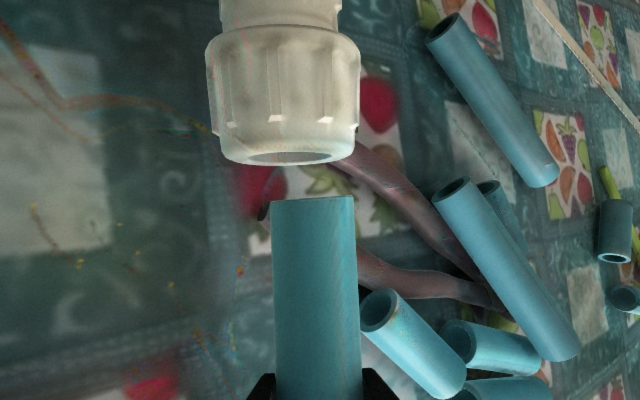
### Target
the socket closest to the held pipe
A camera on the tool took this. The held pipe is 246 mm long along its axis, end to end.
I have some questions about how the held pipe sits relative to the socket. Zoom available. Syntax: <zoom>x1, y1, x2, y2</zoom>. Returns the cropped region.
<zoom>120, 30, 490, 400</zoom>
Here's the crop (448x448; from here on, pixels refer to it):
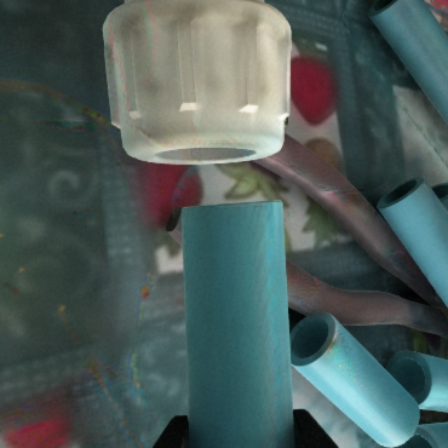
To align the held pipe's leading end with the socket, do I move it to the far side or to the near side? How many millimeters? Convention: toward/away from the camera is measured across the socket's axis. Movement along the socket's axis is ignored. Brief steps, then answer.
Leading end at (231, 201), socket at (205, 155)
Gap along the axis ≈ 10.9 mm
Pushed straight in, it lands at (229, 149)
Its miss has a component of 5.0 px to the near side
Scale that way ≈ 0.69 px/mm
Offset = 5.0 / 0.69 = 7.2 mm
=> 7.2 mm to the far side
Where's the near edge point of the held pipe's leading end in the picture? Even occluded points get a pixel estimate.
(233, 198)
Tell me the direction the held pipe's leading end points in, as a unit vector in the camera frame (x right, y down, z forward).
[-0.04, -1.00, 0.05]
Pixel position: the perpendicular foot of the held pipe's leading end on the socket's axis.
(207, 204)
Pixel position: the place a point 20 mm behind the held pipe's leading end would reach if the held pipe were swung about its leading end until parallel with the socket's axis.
(235, 298)
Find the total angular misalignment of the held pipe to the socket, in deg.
1
